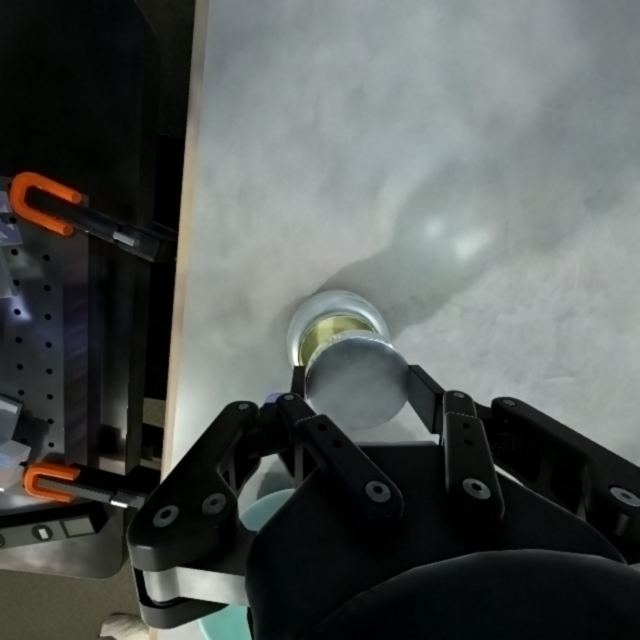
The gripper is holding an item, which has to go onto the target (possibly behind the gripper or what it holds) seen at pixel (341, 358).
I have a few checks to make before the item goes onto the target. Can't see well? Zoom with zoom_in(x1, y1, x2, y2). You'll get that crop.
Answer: zoom_in(230, 270, 430, 470)
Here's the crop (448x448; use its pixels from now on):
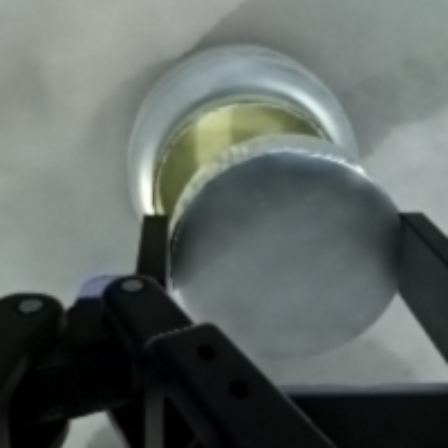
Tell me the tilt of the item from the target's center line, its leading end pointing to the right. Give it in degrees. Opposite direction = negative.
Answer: 2
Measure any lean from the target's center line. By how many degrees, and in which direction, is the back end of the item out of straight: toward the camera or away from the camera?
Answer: 5°, away from the camera
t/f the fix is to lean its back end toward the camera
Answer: true
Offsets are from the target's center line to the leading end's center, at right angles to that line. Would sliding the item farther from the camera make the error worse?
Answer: Yes
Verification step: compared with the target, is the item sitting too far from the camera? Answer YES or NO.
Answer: YES
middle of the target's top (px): x=250, y=197
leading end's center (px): x=281, y=238
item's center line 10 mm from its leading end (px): x=287, y=257
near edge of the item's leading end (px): x=249, y=138
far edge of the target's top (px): x=279, y=284
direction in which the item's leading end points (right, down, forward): [-0.02, -0.30, 0.95]
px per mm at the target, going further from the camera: 3.2
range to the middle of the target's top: 18.0 cm
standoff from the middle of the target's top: 10 mm
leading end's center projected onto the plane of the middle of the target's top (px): x=276, y=225
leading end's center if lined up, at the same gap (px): x=254, y=209
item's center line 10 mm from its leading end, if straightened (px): x=287, y=253
